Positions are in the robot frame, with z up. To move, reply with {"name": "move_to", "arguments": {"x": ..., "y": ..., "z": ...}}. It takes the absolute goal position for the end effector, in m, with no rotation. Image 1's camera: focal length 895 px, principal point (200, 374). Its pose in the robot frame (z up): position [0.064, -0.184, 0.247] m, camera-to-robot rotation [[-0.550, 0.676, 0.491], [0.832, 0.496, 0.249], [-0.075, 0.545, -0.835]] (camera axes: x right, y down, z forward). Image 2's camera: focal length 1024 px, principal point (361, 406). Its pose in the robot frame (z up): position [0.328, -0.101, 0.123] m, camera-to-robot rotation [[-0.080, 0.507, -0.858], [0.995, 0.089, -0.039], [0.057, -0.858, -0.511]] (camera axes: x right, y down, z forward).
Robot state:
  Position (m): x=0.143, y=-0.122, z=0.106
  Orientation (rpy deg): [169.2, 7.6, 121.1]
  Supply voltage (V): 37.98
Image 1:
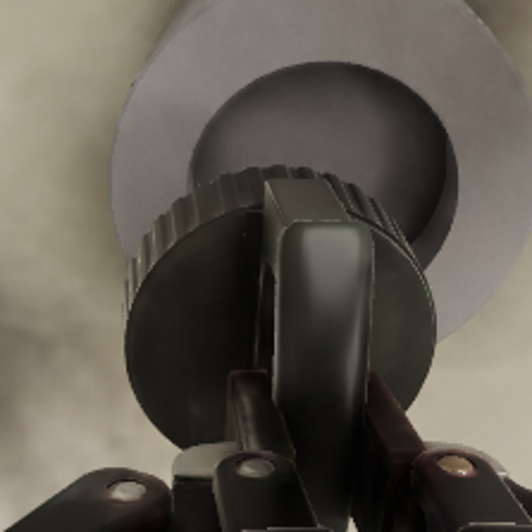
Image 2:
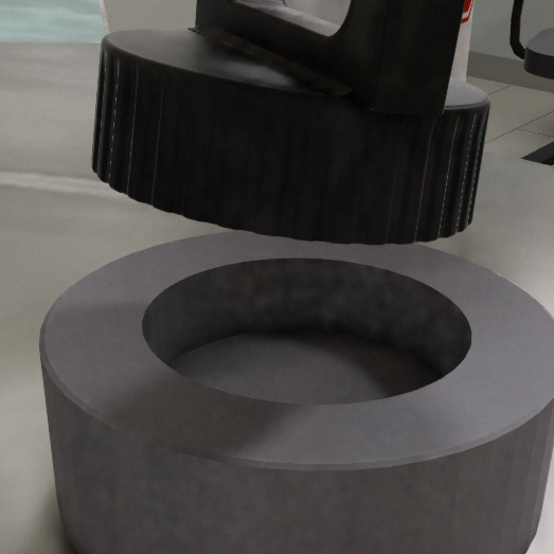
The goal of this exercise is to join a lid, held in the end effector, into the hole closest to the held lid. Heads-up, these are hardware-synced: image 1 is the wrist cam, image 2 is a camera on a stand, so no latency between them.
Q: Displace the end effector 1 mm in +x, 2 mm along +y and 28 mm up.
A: {"name": "move_to", "arguments": {"x": 0.144, "y": -0.120, "z": 0.134}}

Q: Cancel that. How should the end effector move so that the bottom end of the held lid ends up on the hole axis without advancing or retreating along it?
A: {"name": "move_to", "arguments": {"x": 0.126, "y": -0.119, "z": 0.106}}
